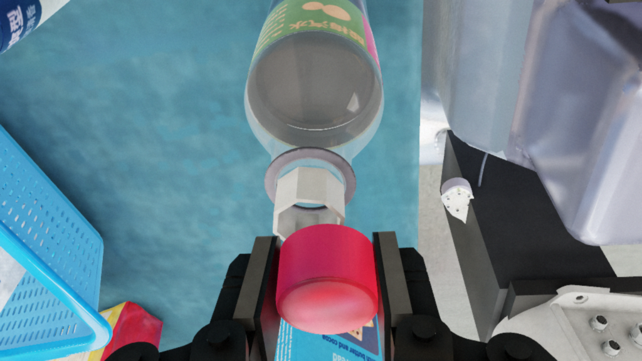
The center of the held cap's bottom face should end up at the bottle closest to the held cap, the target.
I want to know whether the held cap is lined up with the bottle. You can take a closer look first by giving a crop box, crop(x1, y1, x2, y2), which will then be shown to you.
crop(240, 140, 460, 360)
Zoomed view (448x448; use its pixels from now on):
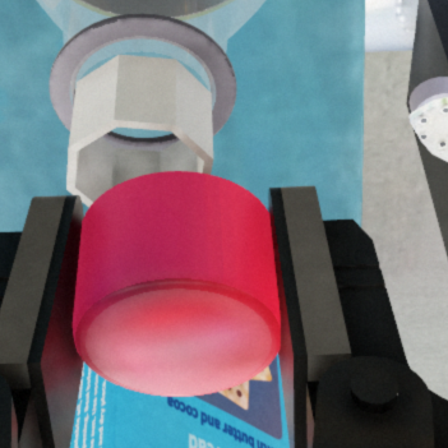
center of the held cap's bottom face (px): [177, 237]
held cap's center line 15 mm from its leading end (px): [178, 320]
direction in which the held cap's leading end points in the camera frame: [0.00, -0.66, 0.75]
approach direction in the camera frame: [0.01, -0.65, 0.76]
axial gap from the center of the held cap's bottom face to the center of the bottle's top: 9.8 mm
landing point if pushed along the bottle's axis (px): [177, 191]
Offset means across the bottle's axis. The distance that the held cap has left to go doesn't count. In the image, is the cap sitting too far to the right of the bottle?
Yes
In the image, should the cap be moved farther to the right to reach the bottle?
No
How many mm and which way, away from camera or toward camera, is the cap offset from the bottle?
3.6 mm away from the camera.
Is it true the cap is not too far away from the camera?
No
